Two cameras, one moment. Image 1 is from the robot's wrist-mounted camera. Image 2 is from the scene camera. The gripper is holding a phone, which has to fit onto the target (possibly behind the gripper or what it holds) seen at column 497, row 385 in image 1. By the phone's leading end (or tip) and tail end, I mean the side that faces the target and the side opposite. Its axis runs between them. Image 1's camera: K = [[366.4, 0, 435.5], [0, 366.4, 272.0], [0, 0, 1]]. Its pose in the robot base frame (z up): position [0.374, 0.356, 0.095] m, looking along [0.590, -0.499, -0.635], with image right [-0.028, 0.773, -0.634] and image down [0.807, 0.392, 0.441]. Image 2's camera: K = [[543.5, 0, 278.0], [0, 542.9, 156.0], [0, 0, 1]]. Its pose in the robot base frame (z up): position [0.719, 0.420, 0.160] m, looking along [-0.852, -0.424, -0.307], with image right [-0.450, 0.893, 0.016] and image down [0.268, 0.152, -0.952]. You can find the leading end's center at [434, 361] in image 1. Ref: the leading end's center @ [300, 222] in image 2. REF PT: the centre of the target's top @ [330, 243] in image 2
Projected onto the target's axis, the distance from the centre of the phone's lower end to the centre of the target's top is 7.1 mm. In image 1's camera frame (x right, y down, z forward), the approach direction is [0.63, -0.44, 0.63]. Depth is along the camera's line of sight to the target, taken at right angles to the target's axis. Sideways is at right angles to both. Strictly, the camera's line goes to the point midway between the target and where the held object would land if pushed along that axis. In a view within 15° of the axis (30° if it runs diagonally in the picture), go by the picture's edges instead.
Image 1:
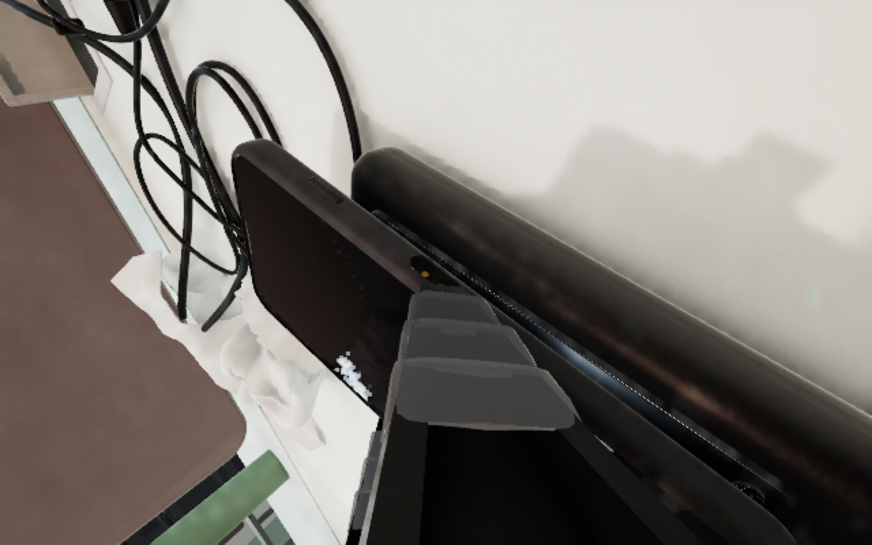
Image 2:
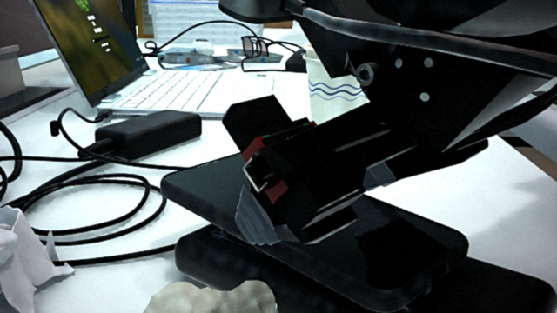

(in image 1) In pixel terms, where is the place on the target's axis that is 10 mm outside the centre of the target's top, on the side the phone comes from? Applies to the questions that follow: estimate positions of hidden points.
[479, 407]
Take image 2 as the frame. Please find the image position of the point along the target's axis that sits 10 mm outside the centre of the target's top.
[331, 226]
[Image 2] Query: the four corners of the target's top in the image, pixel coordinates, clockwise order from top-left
[207, 232], [278, 198], [462, 254], [409, 310]
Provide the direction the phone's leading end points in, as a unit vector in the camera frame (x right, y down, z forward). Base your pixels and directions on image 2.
[-0.05, 0.93, 0.35]
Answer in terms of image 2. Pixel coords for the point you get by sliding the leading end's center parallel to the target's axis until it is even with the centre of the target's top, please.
[299, 233]
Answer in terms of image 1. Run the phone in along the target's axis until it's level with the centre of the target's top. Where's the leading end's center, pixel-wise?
[448, 349]
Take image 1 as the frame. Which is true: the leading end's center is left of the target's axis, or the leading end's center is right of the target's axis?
left
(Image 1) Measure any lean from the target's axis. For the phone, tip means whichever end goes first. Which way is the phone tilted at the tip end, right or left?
Left
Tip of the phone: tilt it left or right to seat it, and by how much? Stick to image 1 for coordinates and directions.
Right by 3°
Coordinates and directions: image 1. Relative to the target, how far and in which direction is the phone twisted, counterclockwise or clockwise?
It's twisted 6° clockwise.
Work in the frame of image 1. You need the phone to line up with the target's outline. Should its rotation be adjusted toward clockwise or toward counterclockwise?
It should be adjusted toward counterclockwise.
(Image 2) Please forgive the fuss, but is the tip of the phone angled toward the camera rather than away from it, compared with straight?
No
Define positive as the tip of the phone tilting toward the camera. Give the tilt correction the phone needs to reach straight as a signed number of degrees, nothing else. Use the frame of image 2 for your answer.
3
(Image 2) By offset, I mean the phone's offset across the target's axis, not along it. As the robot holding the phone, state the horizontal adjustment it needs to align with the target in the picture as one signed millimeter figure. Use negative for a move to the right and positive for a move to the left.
-17 mm
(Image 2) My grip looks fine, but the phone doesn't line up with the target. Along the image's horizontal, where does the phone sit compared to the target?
To the left of it.
